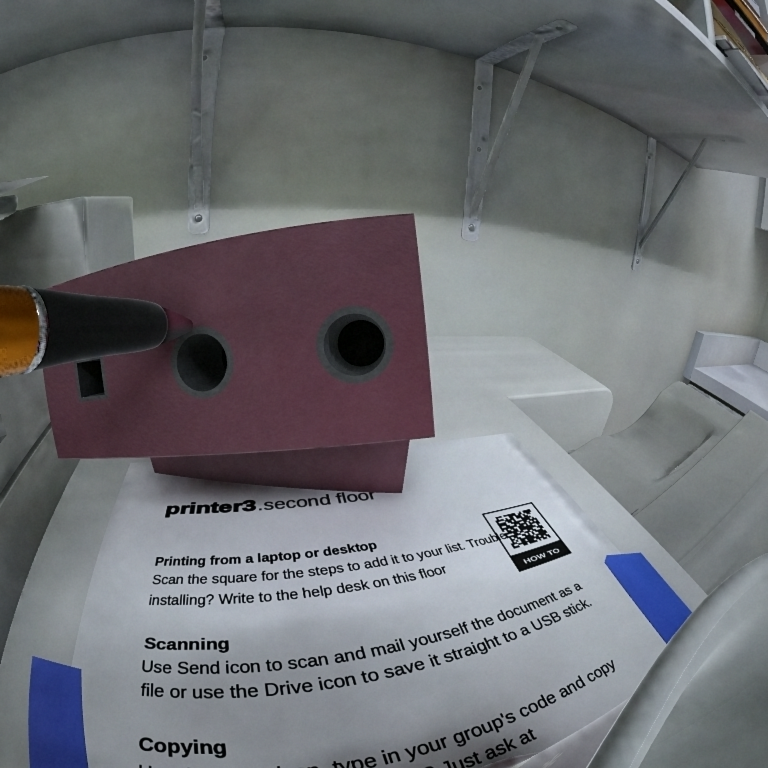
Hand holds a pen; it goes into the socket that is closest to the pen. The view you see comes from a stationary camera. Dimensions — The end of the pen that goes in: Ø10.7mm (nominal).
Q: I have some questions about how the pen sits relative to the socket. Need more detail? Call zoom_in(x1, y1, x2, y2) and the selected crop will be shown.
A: zoom_in(80, 210, 320, 450)
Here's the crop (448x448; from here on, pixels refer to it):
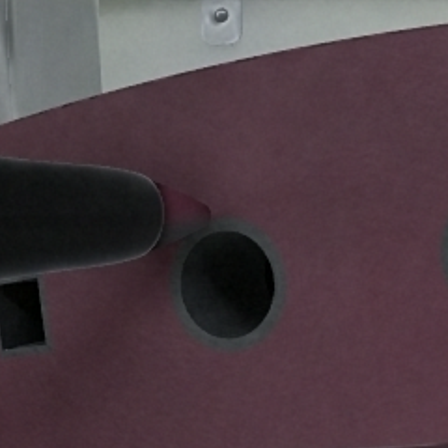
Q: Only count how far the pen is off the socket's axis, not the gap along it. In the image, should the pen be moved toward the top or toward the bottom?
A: Bottom
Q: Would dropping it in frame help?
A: Yes
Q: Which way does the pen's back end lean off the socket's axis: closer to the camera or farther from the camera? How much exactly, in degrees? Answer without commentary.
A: 0 degrees
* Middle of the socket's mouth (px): (225, 284)
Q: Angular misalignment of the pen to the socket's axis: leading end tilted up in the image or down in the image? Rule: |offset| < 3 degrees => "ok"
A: ok
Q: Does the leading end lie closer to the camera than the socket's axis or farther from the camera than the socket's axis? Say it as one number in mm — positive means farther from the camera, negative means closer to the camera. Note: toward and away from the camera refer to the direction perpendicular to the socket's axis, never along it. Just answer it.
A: 3
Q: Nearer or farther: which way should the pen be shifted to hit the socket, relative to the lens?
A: Nearer
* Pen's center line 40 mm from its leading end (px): (9, 218)
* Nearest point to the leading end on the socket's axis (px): (223, 285)
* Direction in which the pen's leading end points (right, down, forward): [-0.02, -0.14, 0.99]
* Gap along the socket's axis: 1 mm
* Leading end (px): (200, 215)
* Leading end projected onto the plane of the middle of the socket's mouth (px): (202, 215)
